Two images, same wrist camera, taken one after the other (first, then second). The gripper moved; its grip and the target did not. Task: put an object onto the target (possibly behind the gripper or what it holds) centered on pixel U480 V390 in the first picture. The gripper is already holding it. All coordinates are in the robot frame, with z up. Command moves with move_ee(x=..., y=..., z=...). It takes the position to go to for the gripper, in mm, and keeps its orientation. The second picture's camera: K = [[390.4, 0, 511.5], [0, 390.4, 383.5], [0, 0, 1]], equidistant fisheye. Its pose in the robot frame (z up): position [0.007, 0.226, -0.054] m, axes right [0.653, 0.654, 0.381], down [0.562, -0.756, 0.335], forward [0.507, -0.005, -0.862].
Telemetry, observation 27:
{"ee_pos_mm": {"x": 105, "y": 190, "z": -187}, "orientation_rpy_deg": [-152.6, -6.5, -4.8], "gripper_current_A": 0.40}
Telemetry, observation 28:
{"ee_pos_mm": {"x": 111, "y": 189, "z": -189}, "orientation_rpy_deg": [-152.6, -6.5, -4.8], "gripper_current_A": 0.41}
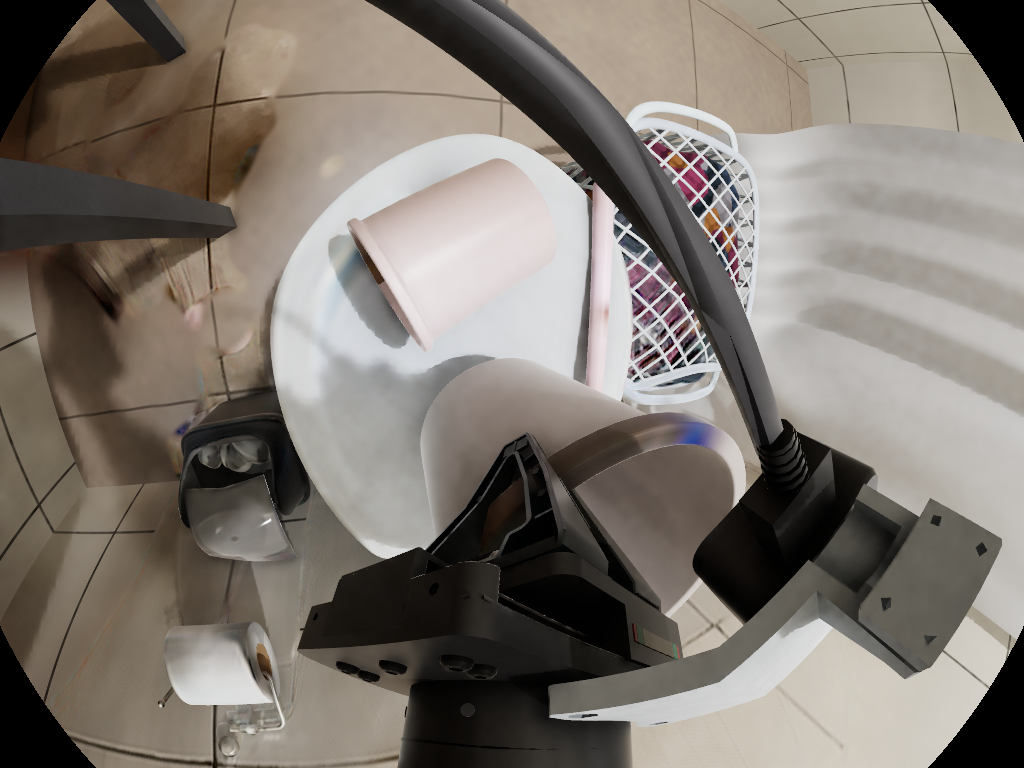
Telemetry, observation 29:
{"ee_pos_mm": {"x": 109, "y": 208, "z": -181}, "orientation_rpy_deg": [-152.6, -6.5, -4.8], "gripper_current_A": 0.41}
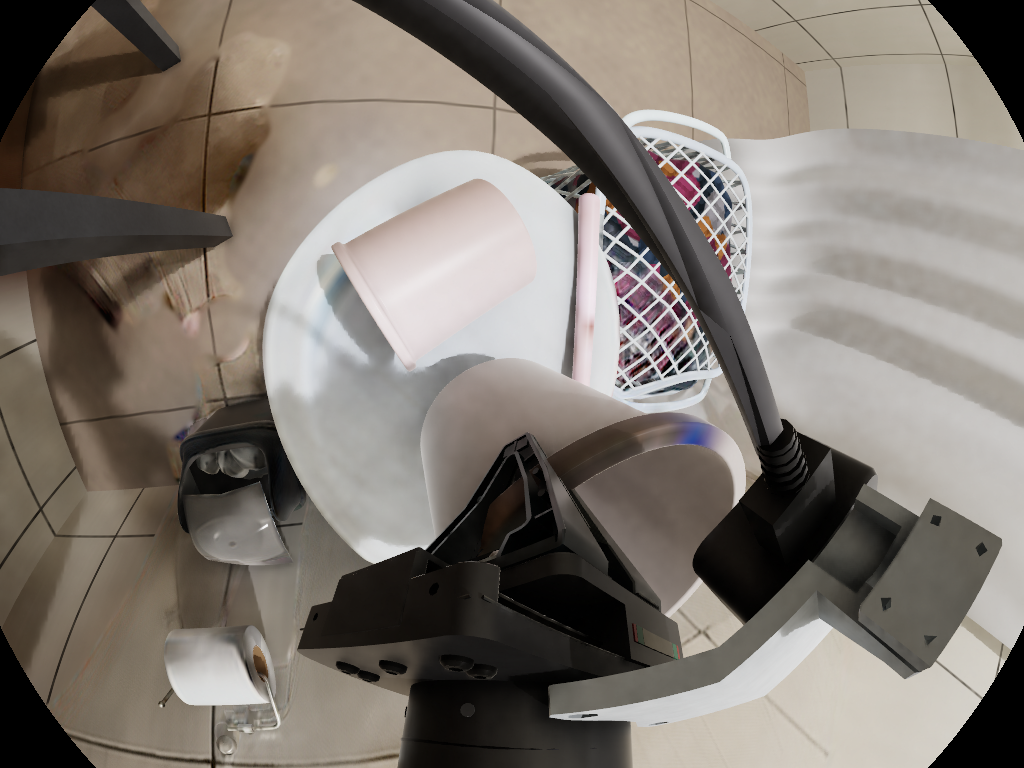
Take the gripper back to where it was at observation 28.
move_ee(x=111, y=189, z=-189)
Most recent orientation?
[-152.6, -6.5, -4.8]
